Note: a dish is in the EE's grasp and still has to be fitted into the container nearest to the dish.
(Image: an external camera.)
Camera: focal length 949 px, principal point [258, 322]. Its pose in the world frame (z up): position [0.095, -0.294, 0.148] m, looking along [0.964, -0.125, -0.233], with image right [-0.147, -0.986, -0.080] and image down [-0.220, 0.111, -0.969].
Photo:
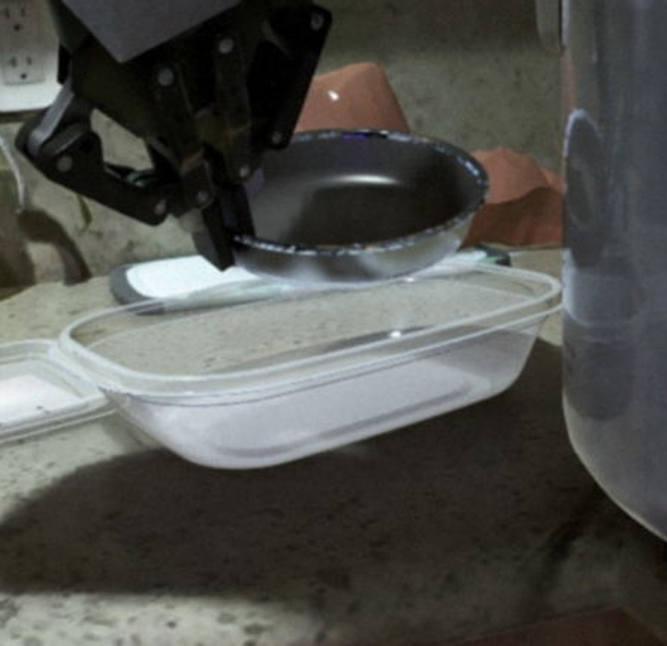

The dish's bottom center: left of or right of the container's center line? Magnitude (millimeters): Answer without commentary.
right, 13.6 mm
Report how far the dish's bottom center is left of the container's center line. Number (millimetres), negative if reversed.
-13.6
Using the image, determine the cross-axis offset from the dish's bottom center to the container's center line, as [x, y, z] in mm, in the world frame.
[-4.2, 14.8, 0.0]
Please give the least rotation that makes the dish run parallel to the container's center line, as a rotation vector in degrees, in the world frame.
[3, 18, 0]
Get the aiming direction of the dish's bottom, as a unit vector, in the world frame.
[0.31, -0.04, -0.95]
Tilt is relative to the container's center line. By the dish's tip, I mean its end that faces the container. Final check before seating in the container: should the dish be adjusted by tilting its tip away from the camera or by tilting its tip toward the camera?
It should be adjusted by tilting its tip 19° toward the camera.
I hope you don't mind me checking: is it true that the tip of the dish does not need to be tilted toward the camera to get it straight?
No
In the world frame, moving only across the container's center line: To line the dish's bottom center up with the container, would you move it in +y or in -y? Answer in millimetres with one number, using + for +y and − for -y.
14.8
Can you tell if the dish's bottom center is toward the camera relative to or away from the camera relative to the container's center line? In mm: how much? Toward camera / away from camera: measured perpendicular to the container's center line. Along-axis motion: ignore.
Hard to tell from this view: probably between 4.0 mm away and 18.0 mm away. I'd look again from closer, or from another side.
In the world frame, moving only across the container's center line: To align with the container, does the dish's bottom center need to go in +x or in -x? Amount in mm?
Can't tell exactly from this view: somewhere between 11.0 mm -x and 0.0 mm. I'd look again from closer, or from another side.
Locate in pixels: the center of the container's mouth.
[316, 306]
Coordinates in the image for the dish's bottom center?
[340, 233]
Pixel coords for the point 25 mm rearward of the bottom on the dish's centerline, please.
[339, 184]
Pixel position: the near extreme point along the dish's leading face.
[345, 292]
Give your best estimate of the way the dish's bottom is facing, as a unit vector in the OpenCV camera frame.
[0.07, 0.84, 0.53]
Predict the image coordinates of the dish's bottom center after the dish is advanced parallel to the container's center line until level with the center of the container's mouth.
[344, 301]
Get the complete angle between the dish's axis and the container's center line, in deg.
19°
